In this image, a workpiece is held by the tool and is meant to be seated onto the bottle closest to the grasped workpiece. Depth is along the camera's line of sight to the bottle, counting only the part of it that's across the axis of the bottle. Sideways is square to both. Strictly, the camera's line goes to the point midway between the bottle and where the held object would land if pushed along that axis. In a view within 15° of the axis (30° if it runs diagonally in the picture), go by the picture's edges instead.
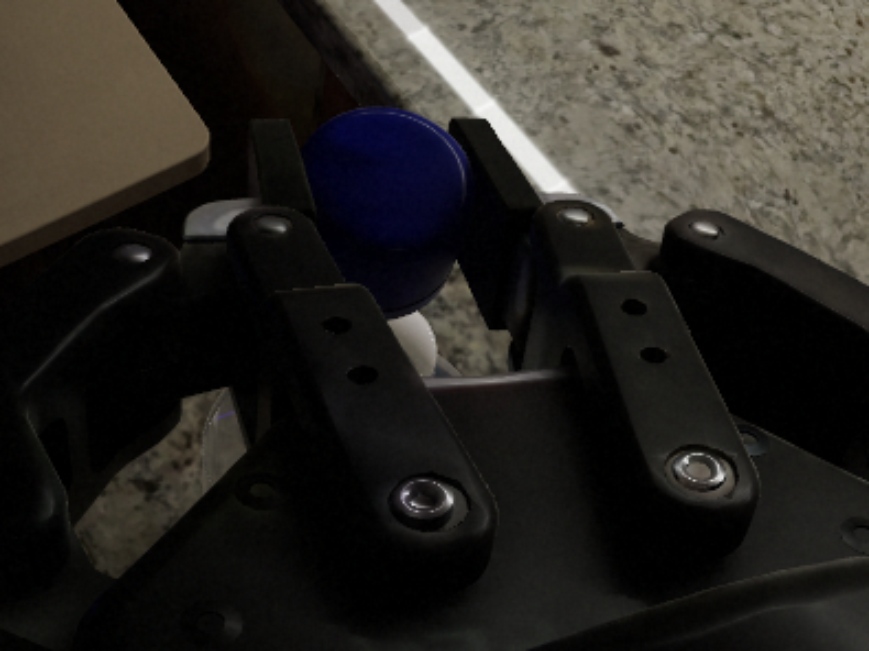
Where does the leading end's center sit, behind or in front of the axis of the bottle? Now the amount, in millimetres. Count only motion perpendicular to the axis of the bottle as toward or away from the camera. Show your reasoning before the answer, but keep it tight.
Leading end at (369, 245), bottle at (376, 347)
Gap along the axis ≈ 33.5 mm
Pushed straight on, it lands at (345, 327)
Its miss has a component of 9.7 px away from the viewer
Scale that way ≈ 4.3 px/mm
Offset = 9.7 / 4.3 = 2.3 mm
Answer: Behind, 2.3 mm
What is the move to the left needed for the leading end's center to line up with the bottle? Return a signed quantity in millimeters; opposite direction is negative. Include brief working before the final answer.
Leading end at (369, 245), bottle at (376, 347)
Gap along the axis ≈ 33.5 mm
Pushed straight on, it lands at (345, 327)
Its miss has a component of 36.6 px to the left
Scale that way ≈ 4.82 px/mm
Offset = 36.6 / 4.82 = 7.6 mm
Answer: -7.6
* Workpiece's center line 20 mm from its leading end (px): (384, 183)
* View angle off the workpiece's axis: 31°
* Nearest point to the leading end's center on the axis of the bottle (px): (406, 268)
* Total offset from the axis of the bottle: 7.9 mm
